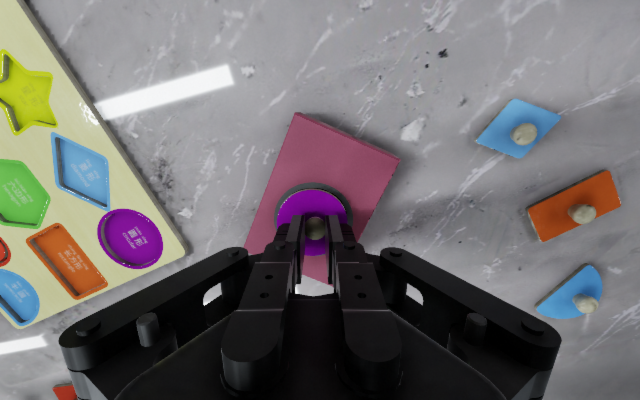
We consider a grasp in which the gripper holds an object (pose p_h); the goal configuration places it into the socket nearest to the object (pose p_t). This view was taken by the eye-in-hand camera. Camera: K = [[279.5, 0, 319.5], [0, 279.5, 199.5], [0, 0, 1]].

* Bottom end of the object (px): (312, 221)
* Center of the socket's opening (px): (313, 220)
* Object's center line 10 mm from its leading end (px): (311, 228)
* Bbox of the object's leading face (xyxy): [277, 188, 346, 253]
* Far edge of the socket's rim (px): (307, 251)
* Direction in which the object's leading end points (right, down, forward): [-0.01, -0.29, 0.96]
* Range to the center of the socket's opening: 17.5 cm
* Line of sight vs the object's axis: 21°
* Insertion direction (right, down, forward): [0.05, -0.30, 0.95]
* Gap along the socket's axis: 5.1 mm
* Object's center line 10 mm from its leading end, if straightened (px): (310, 228)
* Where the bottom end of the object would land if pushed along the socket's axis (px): (312, 218)
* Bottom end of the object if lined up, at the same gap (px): (312, 223)
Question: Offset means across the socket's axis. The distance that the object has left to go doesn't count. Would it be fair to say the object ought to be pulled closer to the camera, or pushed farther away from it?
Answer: pushed
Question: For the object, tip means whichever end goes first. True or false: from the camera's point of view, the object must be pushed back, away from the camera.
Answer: True
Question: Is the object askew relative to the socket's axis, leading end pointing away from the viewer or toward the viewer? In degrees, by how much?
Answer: 1° away
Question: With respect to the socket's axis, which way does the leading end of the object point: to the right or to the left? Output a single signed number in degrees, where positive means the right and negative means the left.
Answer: -3
